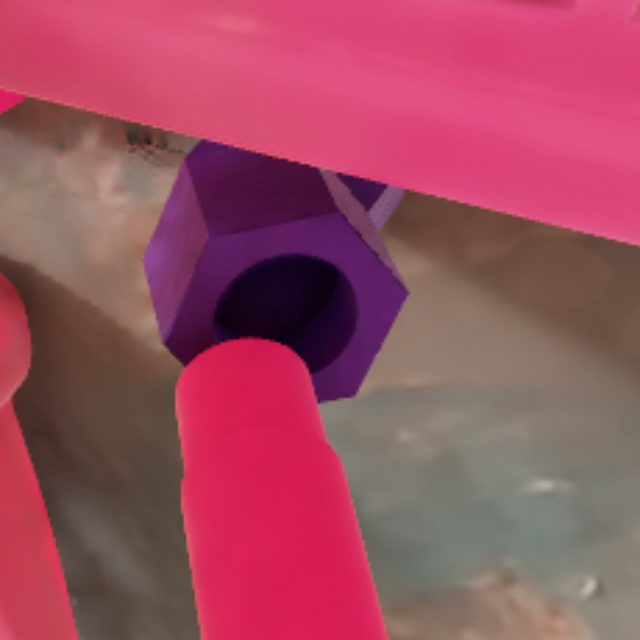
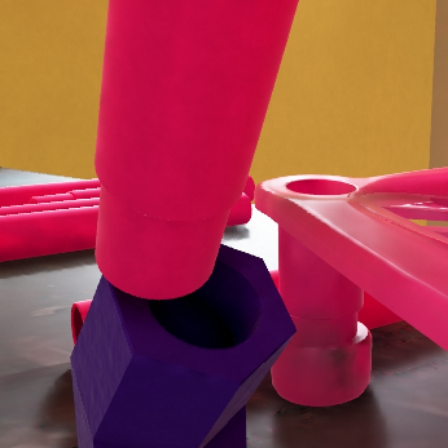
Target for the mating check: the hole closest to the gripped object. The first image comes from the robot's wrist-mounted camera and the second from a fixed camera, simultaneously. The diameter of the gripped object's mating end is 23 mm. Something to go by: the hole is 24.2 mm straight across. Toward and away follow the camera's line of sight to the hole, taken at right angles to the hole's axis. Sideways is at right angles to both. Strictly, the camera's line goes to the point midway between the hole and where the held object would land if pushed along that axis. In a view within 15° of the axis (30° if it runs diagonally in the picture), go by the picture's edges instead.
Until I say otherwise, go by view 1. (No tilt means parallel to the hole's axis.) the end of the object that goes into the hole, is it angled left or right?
right
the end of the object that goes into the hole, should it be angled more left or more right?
left
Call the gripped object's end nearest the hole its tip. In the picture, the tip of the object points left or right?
right
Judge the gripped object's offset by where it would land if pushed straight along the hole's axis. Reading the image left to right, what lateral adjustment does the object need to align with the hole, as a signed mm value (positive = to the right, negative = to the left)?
+10.4 mm
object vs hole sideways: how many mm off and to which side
10.4 mm, left
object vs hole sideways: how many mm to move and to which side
10.4 mm, right
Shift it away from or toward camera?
Toward
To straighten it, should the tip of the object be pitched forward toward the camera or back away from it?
The tip should be pitched back away from the camera.
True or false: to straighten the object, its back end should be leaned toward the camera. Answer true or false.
true
